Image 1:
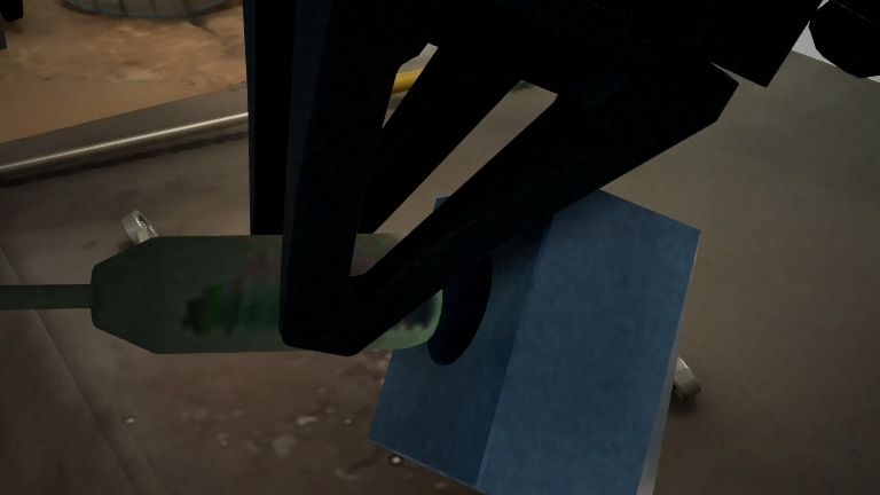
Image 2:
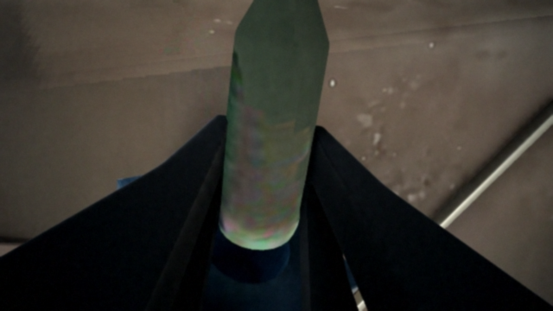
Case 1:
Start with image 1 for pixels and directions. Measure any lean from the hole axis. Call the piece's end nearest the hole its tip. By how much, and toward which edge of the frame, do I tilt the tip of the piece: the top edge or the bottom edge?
18° toward the bottom edge
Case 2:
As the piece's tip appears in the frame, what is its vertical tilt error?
Tip tilted up
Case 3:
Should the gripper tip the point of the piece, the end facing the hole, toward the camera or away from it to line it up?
Toward the camera
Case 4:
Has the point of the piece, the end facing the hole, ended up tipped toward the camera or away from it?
Away from it
